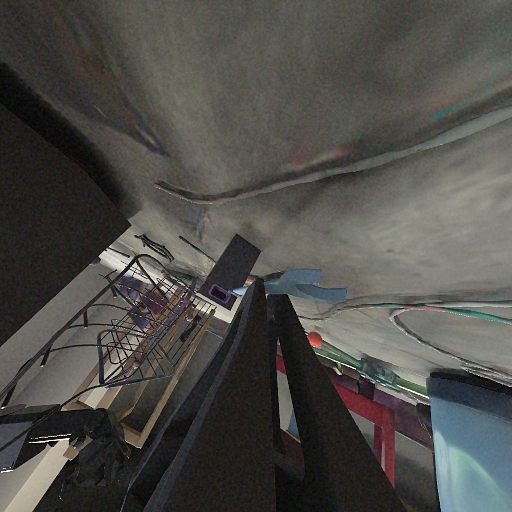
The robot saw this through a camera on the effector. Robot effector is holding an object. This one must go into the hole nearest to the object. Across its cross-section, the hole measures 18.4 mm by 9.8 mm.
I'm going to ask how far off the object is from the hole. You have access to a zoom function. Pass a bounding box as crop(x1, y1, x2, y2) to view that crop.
crop(180, 260, 280, 360)
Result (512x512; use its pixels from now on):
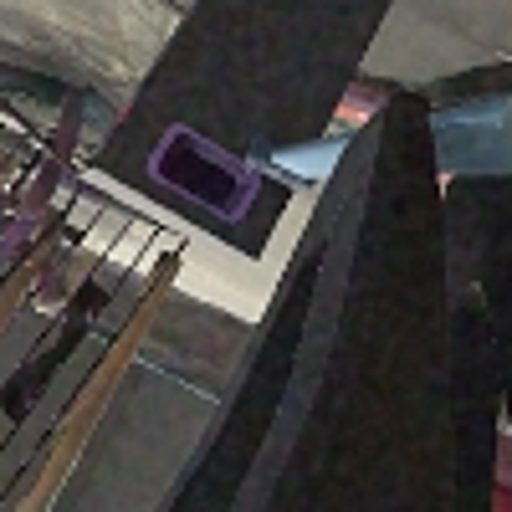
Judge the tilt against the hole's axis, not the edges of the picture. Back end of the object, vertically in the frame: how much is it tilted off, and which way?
2.0°, down
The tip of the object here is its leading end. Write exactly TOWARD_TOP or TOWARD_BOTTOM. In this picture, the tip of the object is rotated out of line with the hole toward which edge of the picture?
TOWARD_TOP
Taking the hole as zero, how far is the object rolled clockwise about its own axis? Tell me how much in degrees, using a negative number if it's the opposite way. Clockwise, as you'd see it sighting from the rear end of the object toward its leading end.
-4.5
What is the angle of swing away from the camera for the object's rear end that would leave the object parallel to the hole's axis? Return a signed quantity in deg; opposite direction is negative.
6.4
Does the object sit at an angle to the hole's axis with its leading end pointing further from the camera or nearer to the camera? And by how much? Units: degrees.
further, 6.4°
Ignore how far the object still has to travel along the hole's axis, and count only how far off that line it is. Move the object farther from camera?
No
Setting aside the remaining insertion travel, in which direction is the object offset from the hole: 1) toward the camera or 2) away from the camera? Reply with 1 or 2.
2
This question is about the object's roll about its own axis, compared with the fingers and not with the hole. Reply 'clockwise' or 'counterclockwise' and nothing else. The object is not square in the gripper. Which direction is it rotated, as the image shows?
clockwise
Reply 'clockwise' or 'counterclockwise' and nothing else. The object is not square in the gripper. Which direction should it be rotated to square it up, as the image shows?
counterclockwise
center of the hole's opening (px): [205, 173]
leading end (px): [275, 164]
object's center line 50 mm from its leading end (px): [355, 155]
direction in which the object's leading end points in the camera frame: [-0.34, 0.23, 0.91]
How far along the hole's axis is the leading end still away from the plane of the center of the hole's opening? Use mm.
Hard to tell from nearly end-on: about 0 to 18 mm. A look from the side would settle it.
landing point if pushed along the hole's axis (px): [253, 170]
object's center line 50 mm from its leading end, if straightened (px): [387, 131]
